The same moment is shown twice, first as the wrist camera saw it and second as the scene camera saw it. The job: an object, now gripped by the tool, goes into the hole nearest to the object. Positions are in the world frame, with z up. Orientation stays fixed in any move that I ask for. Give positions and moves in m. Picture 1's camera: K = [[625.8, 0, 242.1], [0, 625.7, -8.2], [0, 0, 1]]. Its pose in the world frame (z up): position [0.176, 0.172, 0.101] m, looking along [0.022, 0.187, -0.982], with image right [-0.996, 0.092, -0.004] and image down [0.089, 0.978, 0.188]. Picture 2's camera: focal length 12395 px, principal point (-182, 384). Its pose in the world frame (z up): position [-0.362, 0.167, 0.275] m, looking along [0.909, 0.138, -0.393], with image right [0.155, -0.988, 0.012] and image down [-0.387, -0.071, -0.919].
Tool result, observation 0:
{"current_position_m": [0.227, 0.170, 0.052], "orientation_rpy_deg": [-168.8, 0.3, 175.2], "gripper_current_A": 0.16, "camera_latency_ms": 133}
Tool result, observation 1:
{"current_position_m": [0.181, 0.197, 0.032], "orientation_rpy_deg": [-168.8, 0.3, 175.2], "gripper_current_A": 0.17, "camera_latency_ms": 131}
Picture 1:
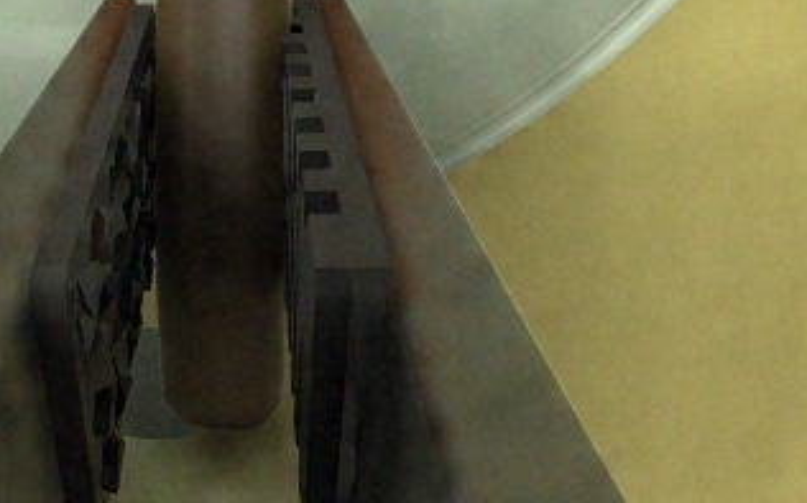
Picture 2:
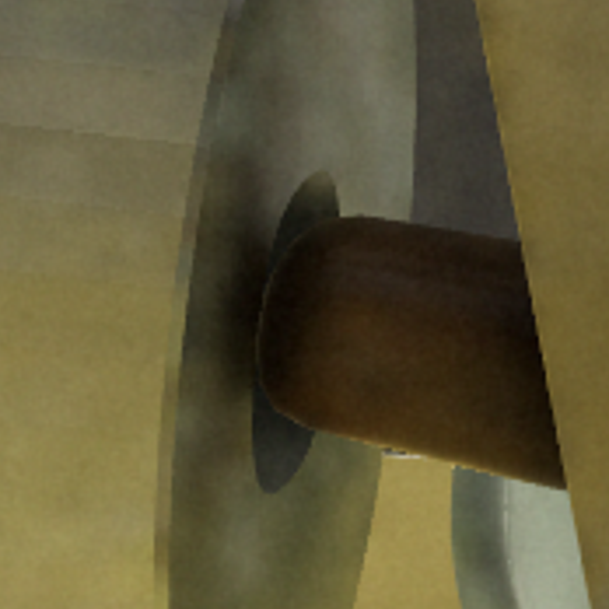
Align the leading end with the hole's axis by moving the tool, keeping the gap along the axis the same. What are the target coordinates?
[0.189, 0.196, 0.027]
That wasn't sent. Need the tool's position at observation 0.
[0.227, 0.170, 0.052]
